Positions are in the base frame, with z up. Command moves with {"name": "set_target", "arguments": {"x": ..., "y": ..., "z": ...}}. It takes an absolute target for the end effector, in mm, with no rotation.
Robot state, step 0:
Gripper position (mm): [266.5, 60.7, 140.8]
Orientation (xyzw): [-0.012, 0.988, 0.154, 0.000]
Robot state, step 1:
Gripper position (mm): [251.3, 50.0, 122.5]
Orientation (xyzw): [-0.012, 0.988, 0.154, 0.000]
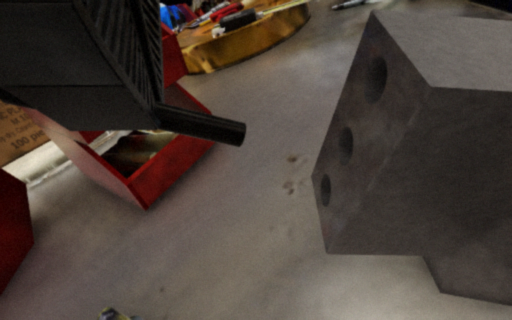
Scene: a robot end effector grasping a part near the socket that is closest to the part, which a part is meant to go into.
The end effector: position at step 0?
[266.5, 60.7, 140.8]
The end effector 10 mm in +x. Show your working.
Now at [251.3, 50.0, 122.5]
Move by [10.0, 0.0, 0.0]
x: 251.3 + 10.0 = 261.3
y: 50.0 + 0.0 = 50.0
z: 122.5 + 0.0 = 122.5
So: {"name": "set_target", "arguments": {"x": 261.3, "y": 50.0, "z": 122.5}}
